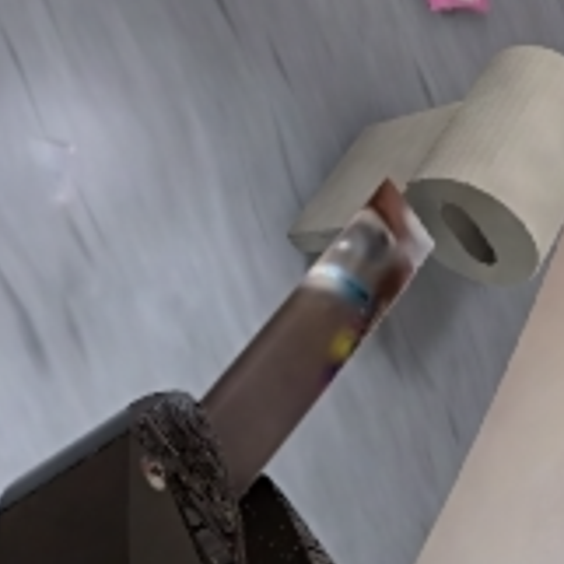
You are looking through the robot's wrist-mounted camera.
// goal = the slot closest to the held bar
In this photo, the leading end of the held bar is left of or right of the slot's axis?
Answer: Left

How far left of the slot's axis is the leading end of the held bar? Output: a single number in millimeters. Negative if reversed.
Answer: +14

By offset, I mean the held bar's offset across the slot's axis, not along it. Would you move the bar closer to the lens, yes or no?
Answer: No

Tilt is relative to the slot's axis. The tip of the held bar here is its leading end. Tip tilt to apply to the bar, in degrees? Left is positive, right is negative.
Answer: +4°

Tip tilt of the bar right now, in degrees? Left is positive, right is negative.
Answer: -4°

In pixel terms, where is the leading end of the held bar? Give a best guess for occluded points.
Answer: (412, 210)

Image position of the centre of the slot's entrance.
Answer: (468, 234)

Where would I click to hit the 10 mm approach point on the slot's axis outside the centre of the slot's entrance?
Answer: (449, 264)

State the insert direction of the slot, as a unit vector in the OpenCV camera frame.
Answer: [0.56, -0.73, 0.38]

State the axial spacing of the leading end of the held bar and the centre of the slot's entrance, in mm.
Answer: 7

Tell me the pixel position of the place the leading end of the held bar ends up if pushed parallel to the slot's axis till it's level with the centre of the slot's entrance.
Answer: (424, 191)
